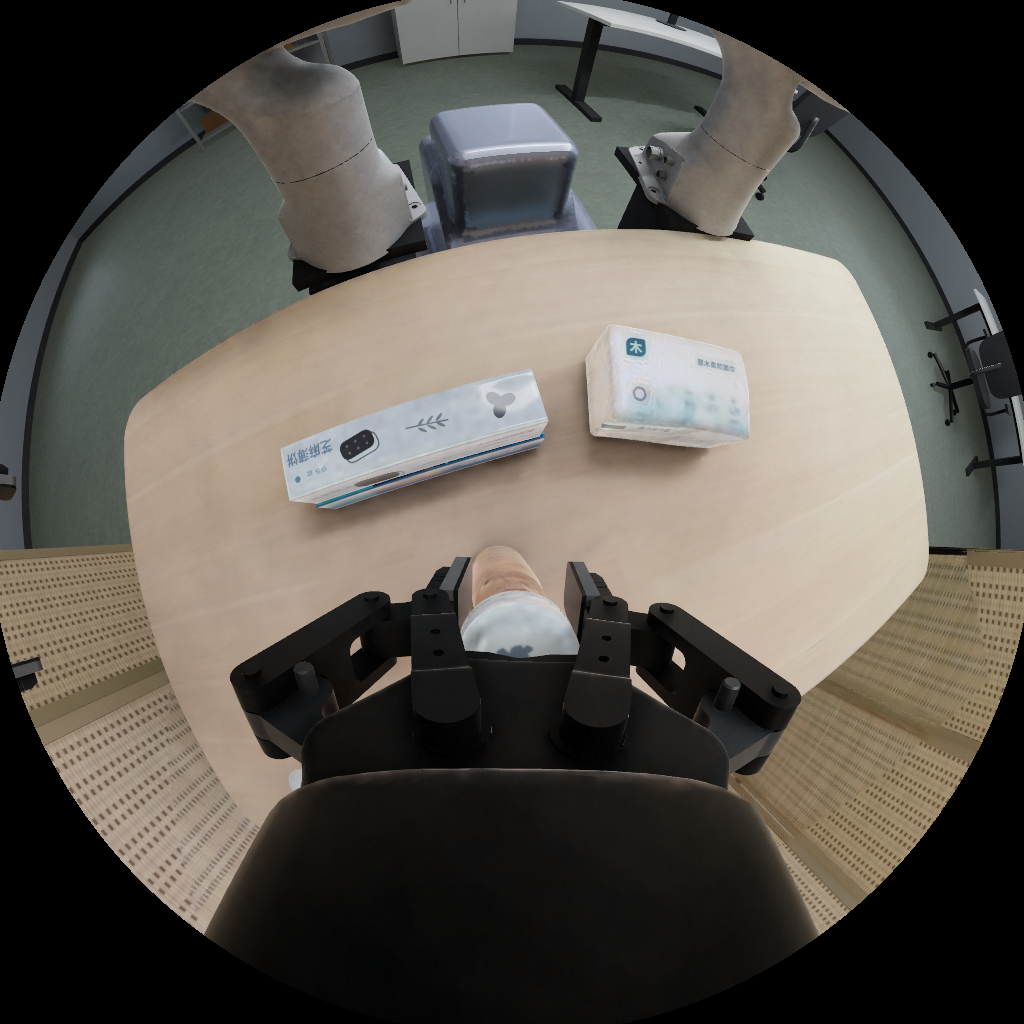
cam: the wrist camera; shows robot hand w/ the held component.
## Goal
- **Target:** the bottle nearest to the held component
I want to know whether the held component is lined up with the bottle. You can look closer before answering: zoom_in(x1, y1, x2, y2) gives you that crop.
zoom_in(430, 520, 670, 760)
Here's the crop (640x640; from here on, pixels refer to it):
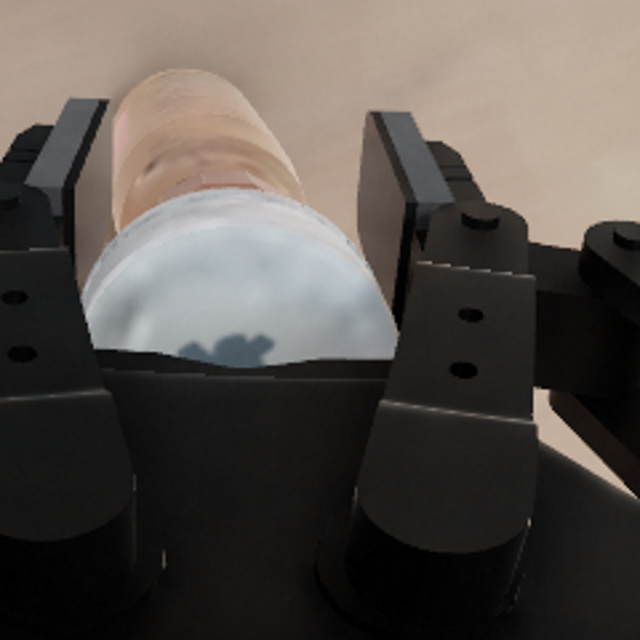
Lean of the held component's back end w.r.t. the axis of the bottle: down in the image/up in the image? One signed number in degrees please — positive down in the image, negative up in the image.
-1.7
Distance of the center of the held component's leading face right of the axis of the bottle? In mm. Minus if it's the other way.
-3.8
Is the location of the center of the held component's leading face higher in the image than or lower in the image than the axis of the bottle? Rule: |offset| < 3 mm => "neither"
Higher
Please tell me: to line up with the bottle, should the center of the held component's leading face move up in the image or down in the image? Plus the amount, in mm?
Down, 8.3 mm
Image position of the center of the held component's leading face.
[230, 336]
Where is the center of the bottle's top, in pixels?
[227, 266]
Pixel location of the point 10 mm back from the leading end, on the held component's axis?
[232, 361]
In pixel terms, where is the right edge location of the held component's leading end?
[383, 332]
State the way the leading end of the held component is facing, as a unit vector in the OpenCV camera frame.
[-0.01, 0.05, 1.00]
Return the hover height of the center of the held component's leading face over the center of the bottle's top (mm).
64.3 mm
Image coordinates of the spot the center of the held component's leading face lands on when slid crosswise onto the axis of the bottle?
[258, 391]
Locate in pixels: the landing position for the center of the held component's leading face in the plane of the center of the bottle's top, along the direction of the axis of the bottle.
[208, 226]
